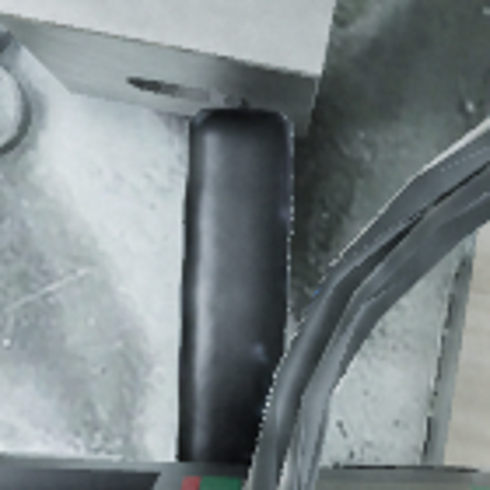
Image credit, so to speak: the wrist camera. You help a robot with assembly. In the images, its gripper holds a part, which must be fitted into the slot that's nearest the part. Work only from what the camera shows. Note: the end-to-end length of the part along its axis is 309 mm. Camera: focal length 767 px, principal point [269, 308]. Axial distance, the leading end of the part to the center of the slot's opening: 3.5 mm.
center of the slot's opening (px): [188, 93]
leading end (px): [241, 109]
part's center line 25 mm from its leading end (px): [236, 240]
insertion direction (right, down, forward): [0.19, -0.98, -0.02]
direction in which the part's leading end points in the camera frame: [0.04, -1.00, -0.03]
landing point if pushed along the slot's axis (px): [244, 91]

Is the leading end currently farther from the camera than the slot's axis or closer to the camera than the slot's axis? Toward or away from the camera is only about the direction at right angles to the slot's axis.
closer

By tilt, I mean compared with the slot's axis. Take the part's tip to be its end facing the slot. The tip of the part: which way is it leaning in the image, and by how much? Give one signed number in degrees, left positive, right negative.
8.9°

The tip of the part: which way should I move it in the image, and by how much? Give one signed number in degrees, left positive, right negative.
-8.9°

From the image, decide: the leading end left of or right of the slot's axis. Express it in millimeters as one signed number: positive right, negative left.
10.7
